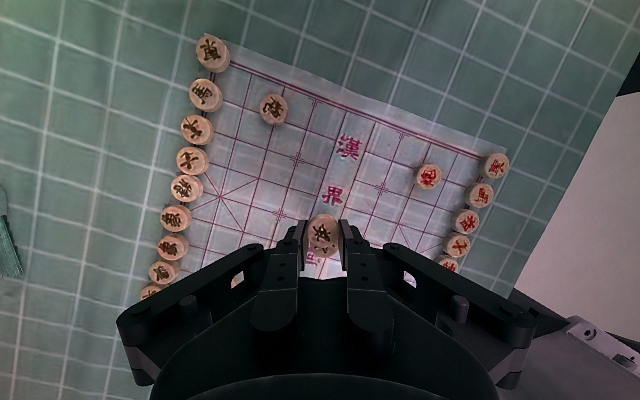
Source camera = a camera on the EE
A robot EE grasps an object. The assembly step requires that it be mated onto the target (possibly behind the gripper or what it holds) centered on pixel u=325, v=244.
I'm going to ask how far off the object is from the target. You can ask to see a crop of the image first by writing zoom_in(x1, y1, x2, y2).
zoom_in(260, 160, 380, 280)
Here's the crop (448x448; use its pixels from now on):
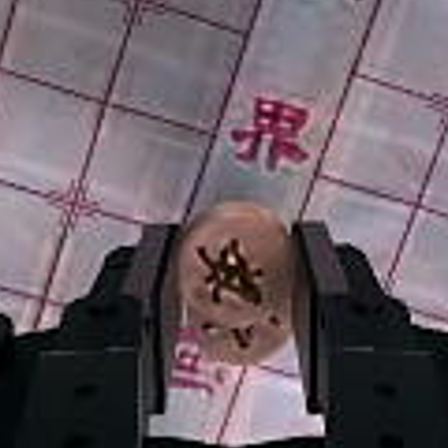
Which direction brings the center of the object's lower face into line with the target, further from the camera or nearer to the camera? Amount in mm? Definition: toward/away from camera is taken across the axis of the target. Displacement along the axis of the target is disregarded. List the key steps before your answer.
Leading end at (235, 254), target at (242, 316)
Gap along the axis ≈ 4.1 mm
Pushed straight on, it lands at (234, 248)
Its miss has a component of 67.7 px nearer to the camera
Scale that way ≈ 4.29 px/mm
Offset = 67.7 / 4.29 = 15.8 mm
Final answer: further, 15.8 mm
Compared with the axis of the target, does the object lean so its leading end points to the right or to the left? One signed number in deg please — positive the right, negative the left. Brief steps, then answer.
Leading end at (235, 254)
10 mm back along its center line: (235, 273)
If it were straight, that would be at (238, 270)
The difference has a component of 3.8 px to the left
At about 4.98 px/mm, that's 3.8 / 4.98 = 0.8 mm
Its back end leans asin(0.8 / 10) = 5° that way, so its leading end points to the right
Final answer: 5
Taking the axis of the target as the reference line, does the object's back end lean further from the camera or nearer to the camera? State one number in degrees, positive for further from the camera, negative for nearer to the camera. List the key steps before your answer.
Leading end at (235, 254)
10 mm back along its center line: (235, 273)
If it were straight, that would be at (238, 270)
The difference has a component of 2.7 px further from the camera
At about 4.75 px/mm, that's 2.7 / 4.75 = 0.6 mm
Its back end leans asin(0.6 / 10) = 3° that way, so its leading end points nearer to the camera
Final answer: 3
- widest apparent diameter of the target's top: 111 px
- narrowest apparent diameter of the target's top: 104 px
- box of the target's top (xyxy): [187, 262, 297, 367]
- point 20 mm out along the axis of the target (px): (250, 356)
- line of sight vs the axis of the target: 23°
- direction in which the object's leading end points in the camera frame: [0.01, -0.24, 0.97]
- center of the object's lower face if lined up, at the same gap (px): (244, 323)
